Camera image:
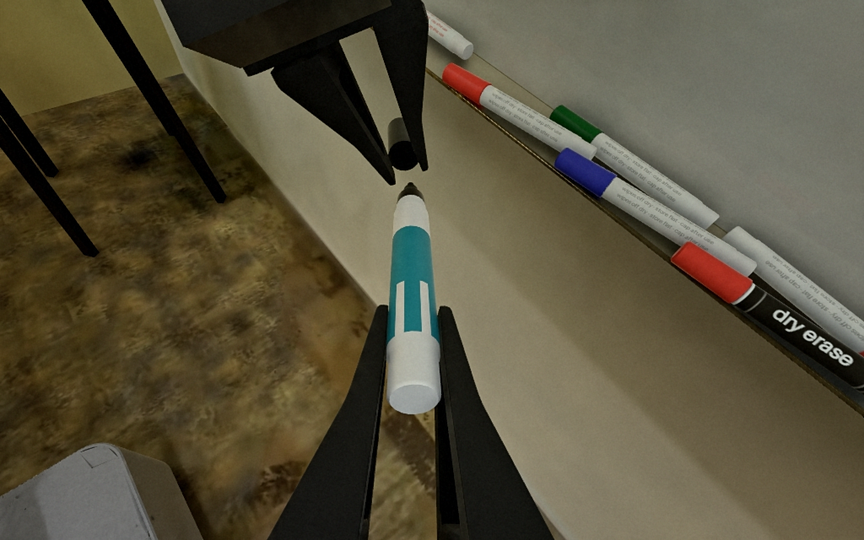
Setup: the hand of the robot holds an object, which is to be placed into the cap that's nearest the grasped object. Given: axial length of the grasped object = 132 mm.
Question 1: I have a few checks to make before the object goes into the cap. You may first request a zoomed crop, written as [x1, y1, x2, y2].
[360, 120, 460, 220]
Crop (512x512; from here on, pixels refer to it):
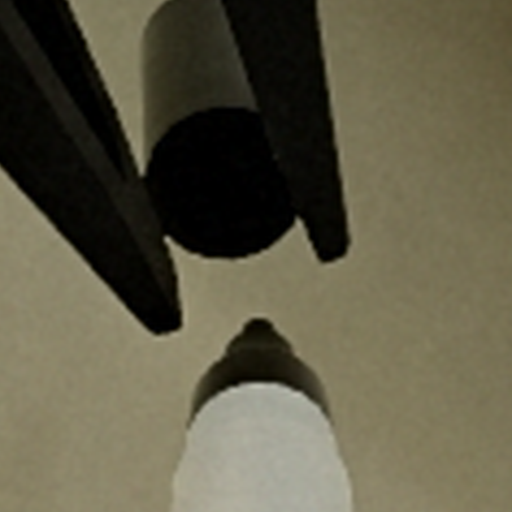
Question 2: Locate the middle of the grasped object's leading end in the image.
(258, 326)
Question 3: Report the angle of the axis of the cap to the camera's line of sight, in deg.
24°
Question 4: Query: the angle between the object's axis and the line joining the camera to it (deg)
24°
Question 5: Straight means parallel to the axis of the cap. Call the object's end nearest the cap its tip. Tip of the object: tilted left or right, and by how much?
Right by 4°
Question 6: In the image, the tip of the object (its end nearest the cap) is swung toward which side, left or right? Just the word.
right
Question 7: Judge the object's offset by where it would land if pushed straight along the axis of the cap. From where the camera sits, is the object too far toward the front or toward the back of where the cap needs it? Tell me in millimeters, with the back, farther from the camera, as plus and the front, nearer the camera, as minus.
+6 mm
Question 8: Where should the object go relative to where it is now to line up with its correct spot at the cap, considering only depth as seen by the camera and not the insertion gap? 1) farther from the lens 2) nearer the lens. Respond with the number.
2
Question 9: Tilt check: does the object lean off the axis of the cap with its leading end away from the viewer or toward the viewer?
away
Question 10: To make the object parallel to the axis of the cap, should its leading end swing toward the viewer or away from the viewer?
toward
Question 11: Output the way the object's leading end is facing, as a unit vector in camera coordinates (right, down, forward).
[-0.05, -0.60, 0.80]
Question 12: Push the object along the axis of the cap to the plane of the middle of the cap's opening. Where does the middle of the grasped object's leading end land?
(242, 232)
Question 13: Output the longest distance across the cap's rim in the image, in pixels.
132 px
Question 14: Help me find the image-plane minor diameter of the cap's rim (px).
123 px
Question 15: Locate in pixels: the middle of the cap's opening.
(226, 185)
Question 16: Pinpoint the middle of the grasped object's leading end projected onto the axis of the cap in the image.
(241, 278)
